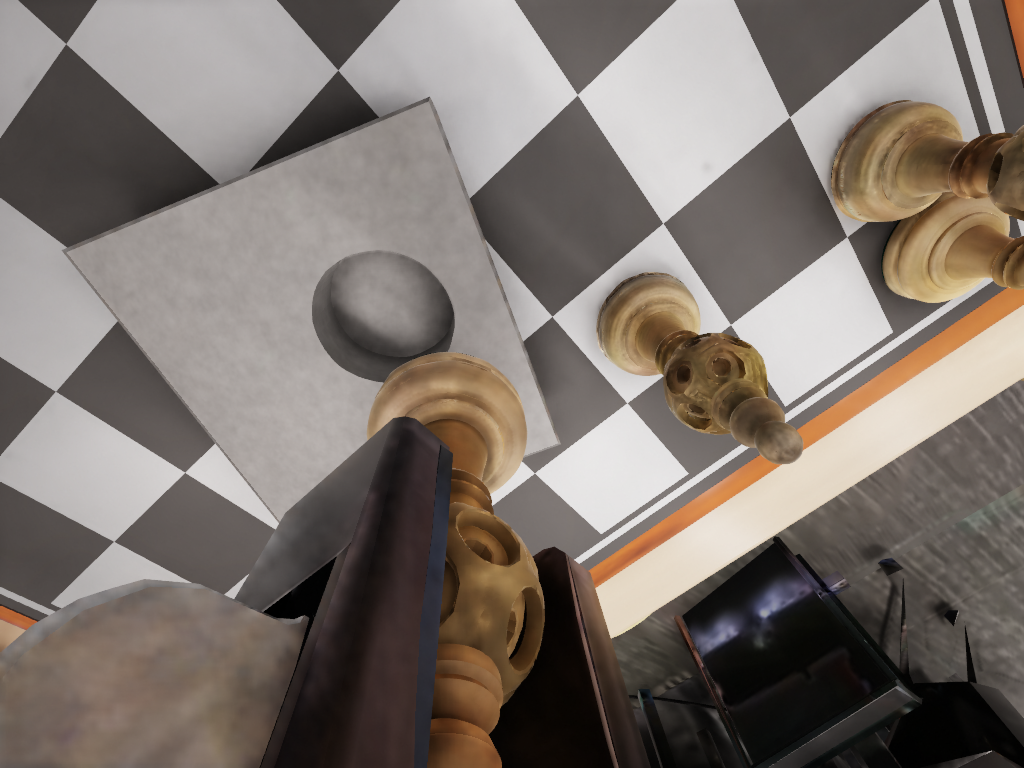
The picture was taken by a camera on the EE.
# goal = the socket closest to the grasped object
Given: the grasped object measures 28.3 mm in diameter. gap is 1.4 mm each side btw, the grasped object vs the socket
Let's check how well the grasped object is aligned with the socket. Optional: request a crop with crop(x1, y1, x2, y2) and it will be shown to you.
crop(190, 130, 610, 550)
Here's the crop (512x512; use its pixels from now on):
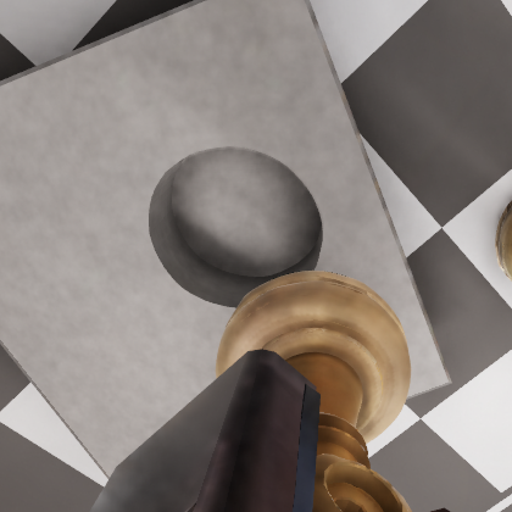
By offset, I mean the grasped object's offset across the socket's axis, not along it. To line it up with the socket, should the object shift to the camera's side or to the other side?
the camera's side
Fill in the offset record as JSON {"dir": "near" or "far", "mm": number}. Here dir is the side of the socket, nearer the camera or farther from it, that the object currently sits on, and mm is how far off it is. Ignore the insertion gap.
{"dir": "far", "mm": 8}
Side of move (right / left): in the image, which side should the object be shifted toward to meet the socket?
Left
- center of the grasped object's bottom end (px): (316, 350)
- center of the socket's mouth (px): (237, 232)
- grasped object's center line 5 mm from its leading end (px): (315, 366)
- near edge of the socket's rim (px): (253, 148)
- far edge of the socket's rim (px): (223, 307)
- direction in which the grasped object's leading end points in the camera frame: [-0.09, -0.41, 0.91]
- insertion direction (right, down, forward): [-0.10, -0.43, 0.90]
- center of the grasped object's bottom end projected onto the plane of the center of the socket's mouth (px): (319, 289)
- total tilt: 2 degrees
